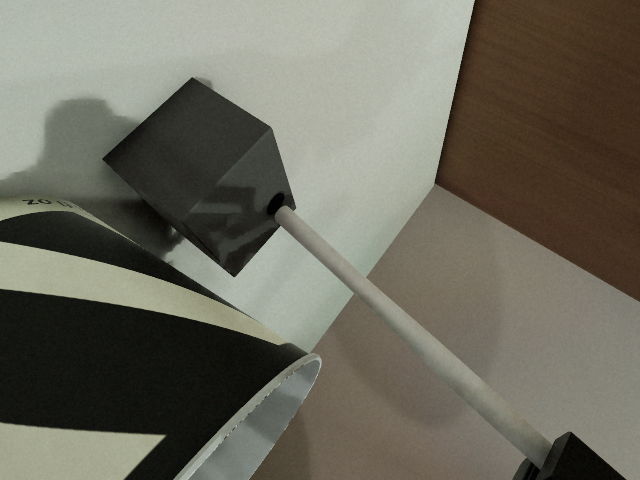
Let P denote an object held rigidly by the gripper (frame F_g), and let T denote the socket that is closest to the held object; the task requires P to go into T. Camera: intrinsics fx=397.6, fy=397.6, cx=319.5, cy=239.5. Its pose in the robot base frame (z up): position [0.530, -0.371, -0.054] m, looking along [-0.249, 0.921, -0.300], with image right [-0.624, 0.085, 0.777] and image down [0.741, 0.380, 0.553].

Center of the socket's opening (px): (275, 204)
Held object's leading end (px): (281, 213)
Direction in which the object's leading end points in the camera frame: [-0.67, -0.61, 0.42]
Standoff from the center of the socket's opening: 5.0 mm
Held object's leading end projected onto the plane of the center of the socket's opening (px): (272, 207)
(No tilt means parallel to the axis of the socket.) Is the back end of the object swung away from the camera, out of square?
No
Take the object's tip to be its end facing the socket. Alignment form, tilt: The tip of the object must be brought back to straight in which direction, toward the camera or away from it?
The tip must be brought back 7° toward the camera.
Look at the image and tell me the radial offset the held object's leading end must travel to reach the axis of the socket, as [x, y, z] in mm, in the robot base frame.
[-1.8, 0.2, 0.0]
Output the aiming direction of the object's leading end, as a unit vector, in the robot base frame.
[-0.14, 0.09, -0.99]
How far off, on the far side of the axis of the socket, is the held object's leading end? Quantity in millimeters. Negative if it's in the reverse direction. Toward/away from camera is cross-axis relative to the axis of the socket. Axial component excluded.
-0.6
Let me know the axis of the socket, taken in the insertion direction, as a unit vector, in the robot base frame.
[0.00, 0.00, -1.00]
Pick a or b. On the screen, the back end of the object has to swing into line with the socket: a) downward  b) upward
b
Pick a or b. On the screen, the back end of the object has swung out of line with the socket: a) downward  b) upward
a
